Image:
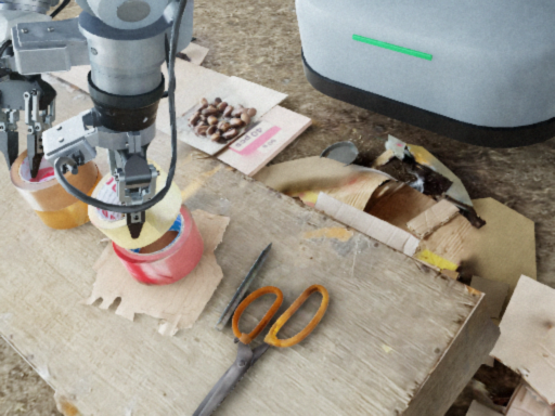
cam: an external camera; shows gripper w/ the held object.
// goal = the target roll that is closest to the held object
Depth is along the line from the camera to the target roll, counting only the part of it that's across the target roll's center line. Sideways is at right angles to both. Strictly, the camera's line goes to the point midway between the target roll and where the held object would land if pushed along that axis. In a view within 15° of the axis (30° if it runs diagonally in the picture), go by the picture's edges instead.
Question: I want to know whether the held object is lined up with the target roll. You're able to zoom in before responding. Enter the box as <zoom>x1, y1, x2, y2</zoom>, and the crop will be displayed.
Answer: <zoom>70, 140, 220, 290</zoom>
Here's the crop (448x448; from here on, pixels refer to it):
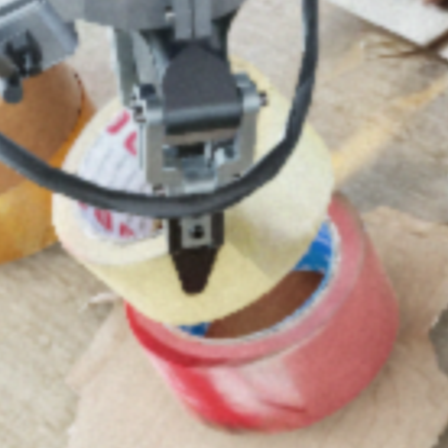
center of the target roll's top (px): (244, 266)
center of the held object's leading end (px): (226, 218)
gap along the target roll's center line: 13.2 mm
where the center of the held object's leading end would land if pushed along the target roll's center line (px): (237, 238)

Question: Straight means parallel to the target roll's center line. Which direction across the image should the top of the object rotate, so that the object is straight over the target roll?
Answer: Right

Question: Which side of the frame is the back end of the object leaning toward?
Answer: Left

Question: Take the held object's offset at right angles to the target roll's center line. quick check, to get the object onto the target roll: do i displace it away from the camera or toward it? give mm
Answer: toward the camera, 16.4 mm

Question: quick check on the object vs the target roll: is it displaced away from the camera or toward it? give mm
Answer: away from the camera, 16.4 mm
